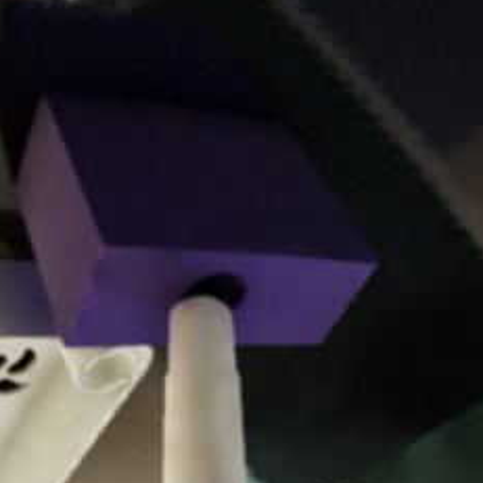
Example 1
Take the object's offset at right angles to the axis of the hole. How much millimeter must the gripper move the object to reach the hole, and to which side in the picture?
3.8 mm to the right

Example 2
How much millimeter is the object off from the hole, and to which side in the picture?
3.8 mm to the left

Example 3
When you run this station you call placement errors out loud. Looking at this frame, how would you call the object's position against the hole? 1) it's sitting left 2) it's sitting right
1

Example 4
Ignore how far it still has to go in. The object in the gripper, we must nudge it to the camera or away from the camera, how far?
Away from the camera, 3.1 mm.

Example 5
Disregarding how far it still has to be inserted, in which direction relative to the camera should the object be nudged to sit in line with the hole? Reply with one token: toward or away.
away

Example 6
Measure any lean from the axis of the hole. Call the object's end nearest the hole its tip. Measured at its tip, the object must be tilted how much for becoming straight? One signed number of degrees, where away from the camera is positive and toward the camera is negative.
-9.5°

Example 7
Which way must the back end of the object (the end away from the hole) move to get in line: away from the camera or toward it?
Away from the camera

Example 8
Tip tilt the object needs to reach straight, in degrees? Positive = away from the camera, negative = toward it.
-9.5°

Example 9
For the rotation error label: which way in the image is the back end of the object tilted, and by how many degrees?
Left, 16.5°

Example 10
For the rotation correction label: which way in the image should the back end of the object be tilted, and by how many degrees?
Right, 16.5°
